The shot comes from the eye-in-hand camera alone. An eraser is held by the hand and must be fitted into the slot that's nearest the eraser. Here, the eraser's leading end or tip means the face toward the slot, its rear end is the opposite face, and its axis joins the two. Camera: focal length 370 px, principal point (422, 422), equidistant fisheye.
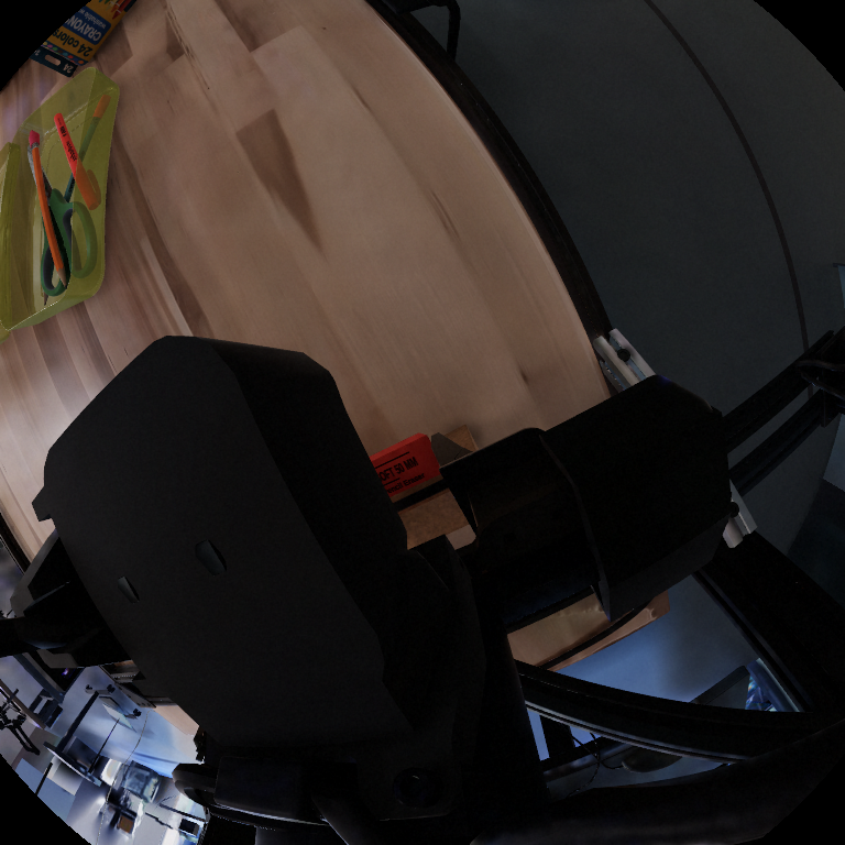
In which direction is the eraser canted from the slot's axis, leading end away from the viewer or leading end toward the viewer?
Away

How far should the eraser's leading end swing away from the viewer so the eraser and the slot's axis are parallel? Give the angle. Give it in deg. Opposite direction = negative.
-5
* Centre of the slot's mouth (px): (410, 500)
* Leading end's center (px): (403, 487)
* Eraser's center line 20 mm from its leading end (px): (382, 453)
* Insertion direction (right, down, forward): [0.48, 0.84, 0.25]
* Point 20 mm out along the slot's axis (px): (389, 465)
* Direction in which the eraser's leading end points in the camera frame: [0.45, 0.83, 0.33]
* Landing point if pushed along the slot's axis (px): (411, 499)
